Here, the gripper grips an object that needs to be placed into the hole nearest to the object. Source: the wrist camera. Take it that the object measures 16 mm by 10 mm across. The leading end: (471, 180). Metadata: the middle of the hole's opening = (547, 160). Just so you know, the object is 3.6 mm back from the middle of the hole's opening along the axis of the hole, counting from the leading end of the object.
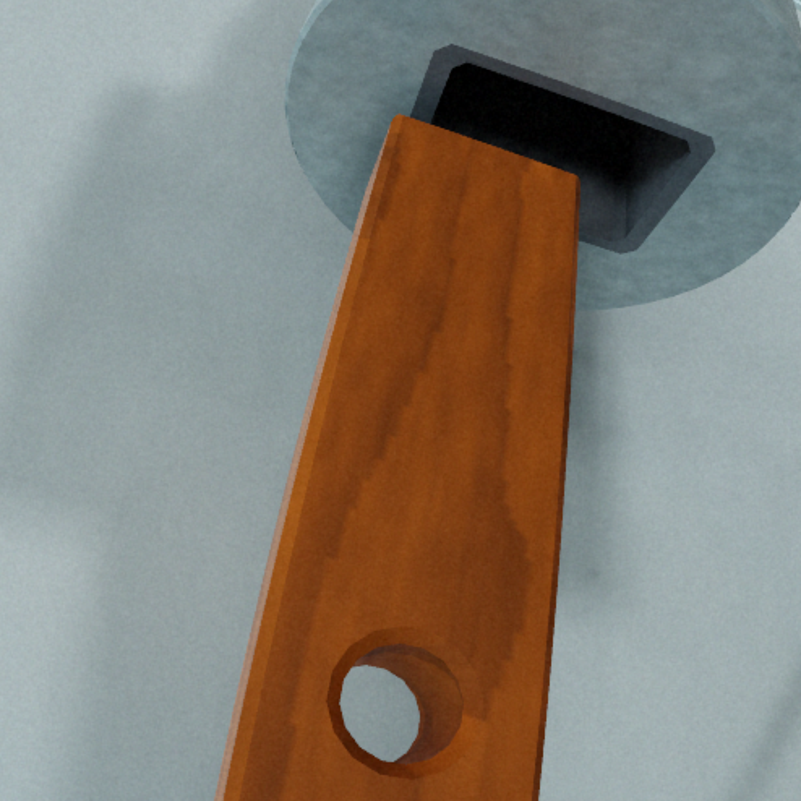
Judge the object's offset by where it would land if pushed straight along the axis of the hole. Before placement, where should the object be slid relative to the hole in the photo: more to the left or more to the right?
It should be slid more to the right.
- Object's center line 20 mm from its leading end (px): (436, 386)
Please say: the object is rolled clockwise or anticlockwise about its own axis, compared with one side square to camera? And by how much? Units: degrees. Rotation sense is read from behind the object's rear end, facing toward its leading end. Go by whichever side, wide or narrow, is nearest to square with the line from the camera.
13° clockwise
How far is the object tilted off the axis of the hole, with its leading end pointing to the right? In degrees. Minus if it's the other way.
-1
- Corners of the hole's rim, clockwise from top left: (455, 58), (696, 144), (620, 244), (409, 177)
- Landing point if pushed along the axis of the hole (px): (477, 149)
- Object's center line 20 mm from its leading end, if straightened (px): (429, 393)
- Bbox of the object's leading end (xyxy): [365, 106, 584, 244]
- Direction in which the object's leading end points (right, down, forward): [0.11, -0.74, 0.66]
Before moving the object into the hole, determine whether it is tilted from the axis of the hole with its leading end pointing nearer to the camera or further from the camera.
Further
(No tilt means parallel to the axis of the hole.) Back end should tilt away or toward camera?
away
